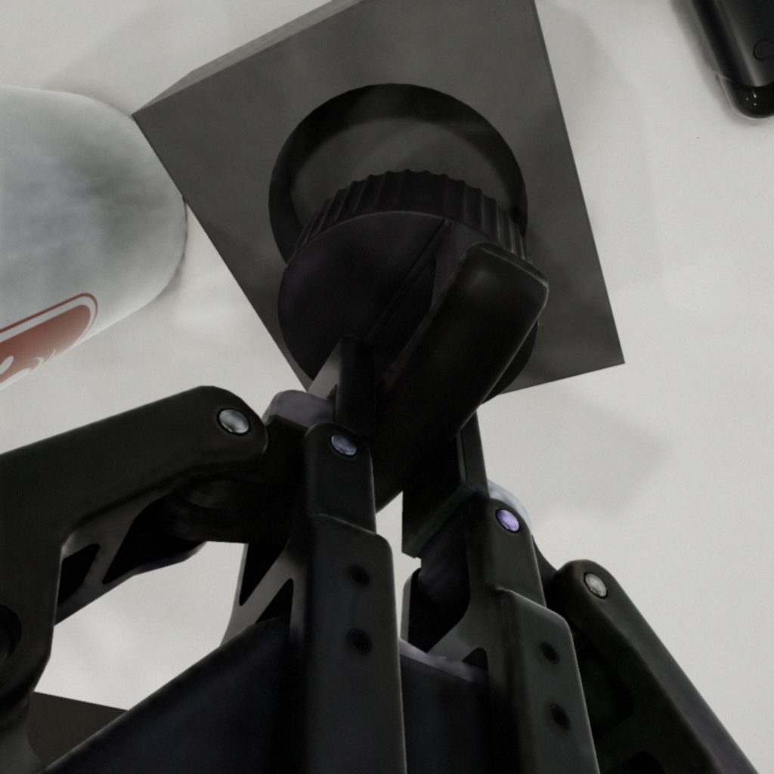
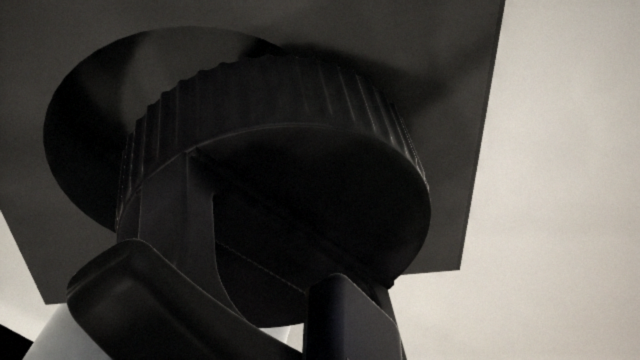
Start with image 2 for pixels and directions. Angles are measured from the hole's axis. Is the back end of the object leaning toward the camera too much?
No
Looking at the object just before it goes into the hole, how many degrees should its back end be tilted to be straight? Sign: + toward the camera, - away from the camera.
+2°
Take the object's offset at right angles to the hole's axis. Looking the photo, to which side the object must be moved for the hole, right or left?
Left
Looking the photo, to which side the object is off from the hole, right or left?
Right
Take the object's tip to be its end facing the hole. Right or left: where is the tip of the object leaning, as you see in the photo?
left
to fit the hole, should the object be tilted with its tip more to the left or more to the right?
right
